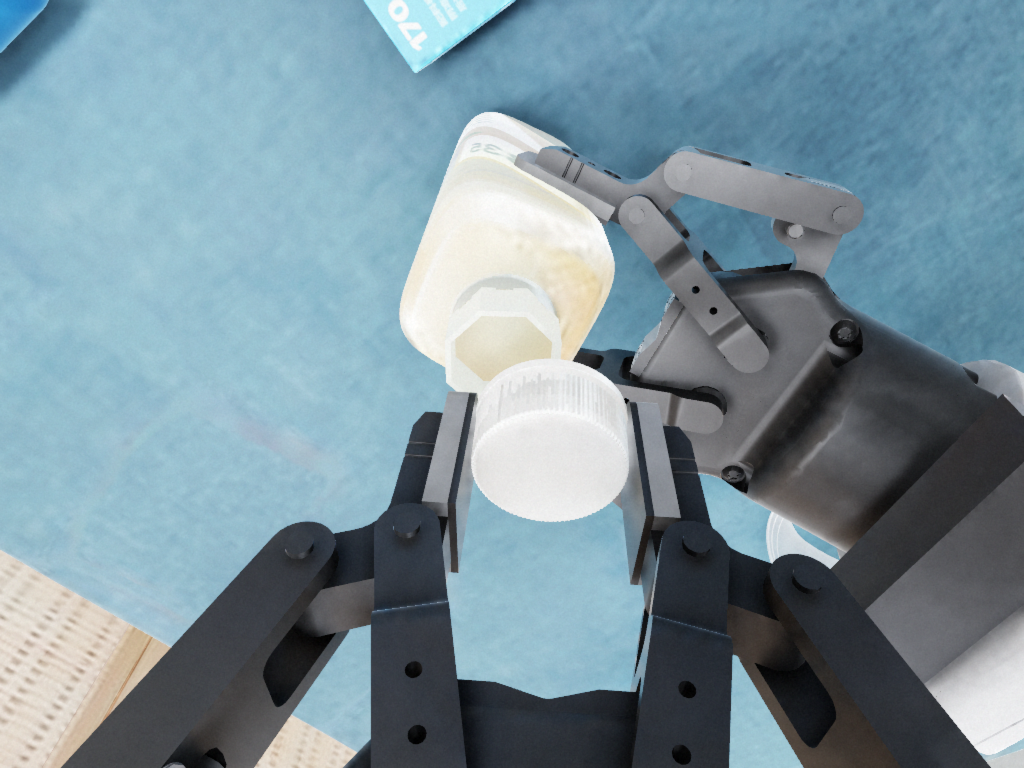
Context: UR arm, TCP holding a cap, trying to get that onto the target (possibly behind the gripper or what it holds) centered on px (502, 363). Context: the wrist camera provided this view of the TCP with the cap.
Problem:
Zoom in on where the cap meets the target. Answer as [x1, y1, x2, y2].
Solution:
[310, 240, 680, 610]
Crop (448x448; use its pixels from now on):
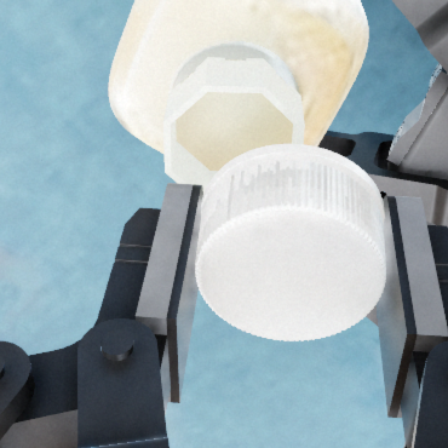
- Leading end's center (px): (291, 216)
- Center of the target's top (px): (232, 149)
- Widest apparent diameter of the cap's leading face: 183 px
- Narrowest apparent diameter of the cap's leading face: 137 px
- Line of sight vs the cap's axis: 41 degrees
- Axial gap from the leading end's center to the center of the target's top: 1.24 cm
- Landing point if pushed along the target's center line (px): (289, 184)
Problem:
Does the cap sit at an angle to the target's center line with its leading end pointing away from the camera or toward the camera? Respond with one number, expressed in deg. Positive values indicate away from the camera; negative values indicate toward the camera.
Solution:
-7
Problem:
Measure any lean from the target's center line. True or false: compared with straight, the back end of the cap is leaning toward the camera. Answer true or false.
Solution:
false
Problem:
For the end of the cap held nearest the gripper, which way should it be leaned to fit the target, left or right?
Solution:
right
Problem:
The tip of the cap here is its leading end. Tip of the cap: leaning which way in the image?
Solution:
Right
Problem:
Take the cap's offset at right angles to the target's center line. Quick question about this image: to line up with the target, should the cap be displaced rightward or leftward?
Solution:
It should be displaced leftward.
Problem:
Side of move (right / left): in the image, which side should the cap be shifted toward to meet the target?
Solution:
Left
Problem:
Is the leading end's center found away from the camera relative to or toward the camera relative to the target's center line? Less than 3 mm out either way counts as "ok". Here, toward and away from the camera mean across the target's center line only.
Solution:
Away
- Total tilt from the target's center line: 8 degrees
